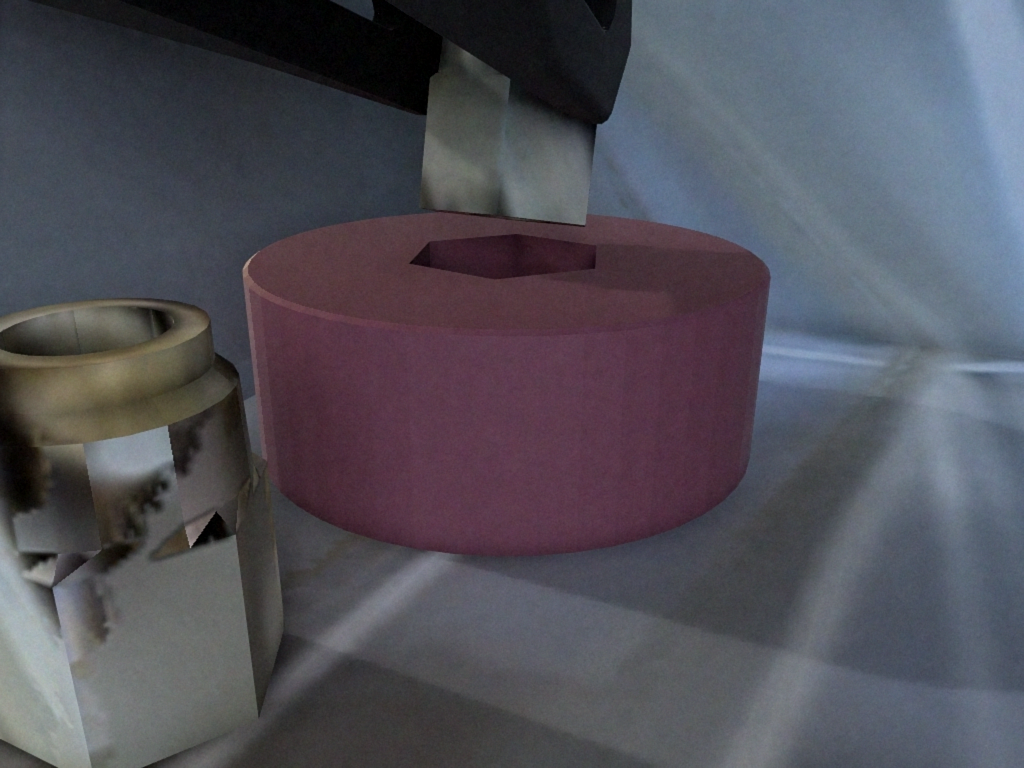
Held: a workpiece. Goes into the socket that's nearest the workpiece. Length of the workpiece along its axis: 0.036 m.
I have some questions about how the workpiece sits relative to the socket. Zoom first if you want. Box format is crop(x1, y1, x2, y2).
crop(250, 40, 630, 420)
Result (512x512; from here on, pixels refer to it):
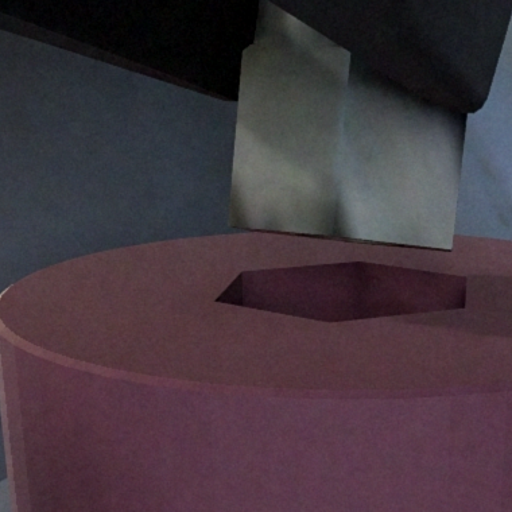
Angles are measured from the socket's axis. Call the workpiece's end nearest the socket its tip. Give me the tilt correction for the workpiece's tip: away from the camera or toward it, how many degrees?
Away from the camera, 11.4°
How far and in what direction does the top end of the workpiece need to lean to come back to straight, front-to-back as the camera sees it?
11.4° toward the camera
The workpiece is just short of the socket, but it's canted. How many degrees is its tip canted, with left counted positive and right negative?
+5.6°
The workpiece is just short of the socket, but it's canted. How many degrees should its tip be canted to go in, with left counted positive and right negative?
-5.6°
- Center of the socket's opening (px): (346, 288)
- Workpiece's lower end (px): (344, 239)
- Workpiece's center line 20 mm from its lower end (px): (362, 68)
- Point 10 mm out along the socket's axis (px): (346, 206)
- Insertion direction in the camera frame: [-0.01, 0.93, 0.36]
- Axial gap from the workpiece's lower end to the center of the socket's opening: 6.0 mm
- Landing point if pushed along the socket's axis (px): (344, 288)
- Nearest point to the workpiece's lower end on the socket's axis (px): (346, 239)
